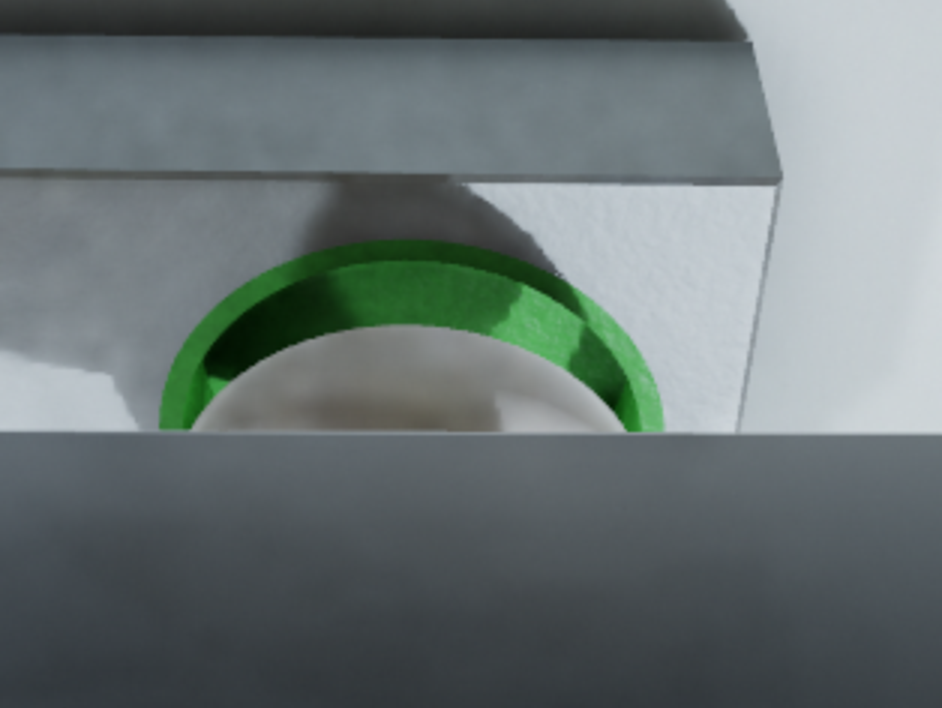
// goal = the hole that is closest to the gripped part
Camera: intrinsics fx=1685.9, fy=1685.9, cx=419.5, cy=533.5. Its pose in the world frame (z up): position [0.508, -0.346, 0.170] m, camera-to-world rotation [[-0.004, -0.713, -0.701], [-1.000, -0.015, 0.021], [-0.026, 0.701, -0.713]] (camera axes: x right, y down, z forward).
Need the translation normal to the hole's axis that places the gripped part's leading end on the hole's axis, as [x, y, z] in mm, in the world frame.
[-3.1, 0.3, 0.0]
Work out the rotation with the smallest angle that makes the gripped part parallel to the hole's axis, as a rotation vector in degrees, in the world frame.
[0, -1, 0]
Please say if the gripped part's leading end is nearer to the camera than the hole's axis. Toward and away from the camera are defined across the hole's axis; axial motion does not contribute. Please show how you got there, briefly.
Leading end at [410, 512], hole at [411, 449]
Gap along the axis ≈ 13.6 mm
Pushed straight in, it lands at [414, 428]
Its miss has a component of 21.1 px nearer to the camera
Scale that way ≈ 6.7 px/mm
Offset = 21.1 / 6.7 = 3.1 mm
=> Yes
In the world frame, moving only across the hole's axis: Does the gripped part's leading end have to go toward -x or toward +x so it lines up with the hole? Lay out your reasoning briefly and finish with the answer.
Move to the right ≈ -0.2 mm, along [-0.04, -1.00, 0.00]
Move further from the camera ≈ 3.2 mm, along [-1.00, 0.04, 0.00]
x: -0.2 × -0.04 + 3.2 × -1.0 = -3.2 mm
=> -x
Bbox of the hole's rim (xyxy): [184, 260, 641, 605]
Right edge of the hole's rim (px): [639, 459]
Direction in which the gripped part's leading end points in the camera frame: [0.03, -0.69, 0.72]
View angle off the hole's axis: 42°
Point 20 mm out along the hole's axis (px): [405, 576]
